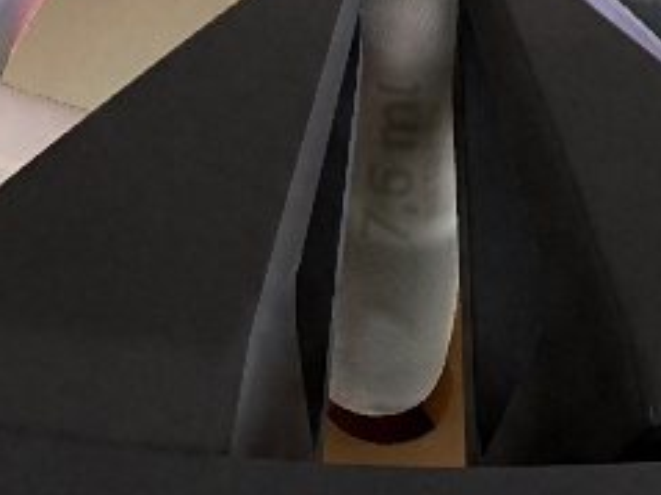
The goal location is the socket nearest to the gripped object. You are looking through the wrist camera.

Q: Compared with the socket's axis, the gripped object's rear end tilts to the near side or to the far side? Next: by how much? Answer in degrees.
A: 8° to the far side
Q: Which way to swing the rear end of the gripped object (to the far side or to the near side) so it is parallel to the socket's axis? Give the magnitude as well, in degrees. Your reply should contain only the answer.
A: 8° to the near side
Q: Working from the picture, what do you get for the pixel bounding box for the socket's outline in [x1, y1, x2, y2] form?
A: [316, 326, 454, 444]
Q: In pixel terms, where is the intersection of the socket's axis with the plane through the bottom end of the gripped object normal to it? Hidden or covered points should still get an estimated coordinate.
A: (387, 369)
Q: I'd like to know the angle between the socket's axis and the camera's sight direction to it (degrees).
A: 29
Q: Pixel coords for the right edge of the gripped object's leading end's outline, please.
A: (437, 377)
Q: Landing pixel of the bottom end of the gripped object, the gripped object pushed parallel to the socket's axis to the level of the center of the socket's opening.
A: (374, 384)
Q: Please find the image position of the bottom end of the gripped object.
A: (375, 370)
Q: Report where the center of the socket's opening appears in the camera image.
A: (385, 383)
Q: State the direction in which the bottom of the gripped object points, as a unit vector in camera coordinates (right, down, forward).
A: [-0.09, 0.85, 0.53]
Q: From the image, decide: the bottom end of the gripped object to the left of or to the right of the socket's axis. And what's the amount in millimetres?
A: 1.9 mm left
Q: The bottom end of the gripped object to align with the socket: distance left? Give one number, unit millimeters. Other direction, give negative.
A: -1.9
